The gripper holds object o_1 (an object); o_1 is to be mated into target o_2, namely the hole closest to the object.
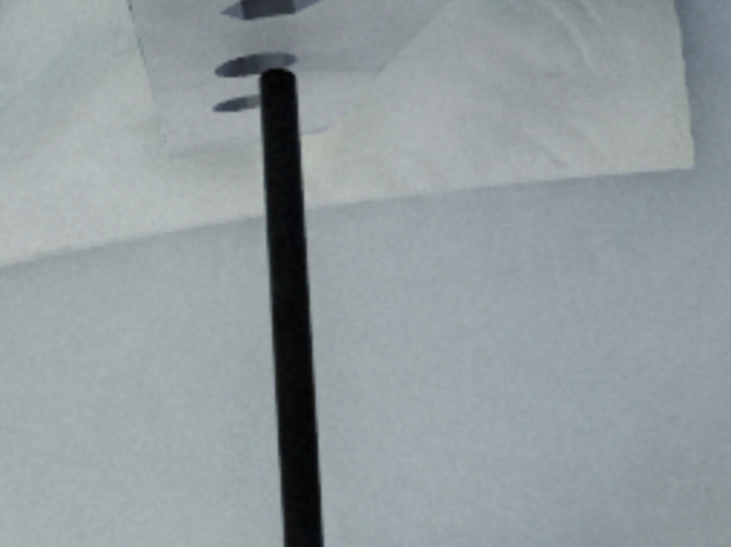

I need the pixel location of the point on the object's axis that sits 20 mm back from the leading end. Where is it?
[289, 281]
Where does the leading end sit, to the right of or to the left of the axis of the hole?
Right
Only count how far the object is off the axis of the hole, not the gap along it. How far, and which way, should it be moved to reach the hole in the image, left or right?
1.7 mm left
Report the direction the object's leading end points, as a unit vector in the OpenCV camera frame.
[-0.06, -1.00, -0.02]
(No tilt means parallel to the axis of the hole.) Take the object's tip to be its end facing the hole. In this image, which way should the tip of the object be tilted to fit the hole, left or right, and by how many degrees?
Left, 7 degrees
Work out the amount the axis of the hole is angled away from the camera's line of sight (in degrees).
78
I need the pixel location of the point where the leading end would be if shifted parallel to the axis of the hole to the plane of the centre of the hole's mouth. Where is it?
[274, 62]
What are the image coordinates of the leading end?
[277, 79]
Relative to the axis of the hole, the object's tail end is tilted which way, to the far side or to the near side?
Near side
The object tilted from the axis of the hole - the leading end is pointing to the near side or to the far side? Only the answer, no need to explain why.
Far side
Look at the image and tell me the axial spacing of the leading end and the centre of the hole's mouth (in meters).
0.0017
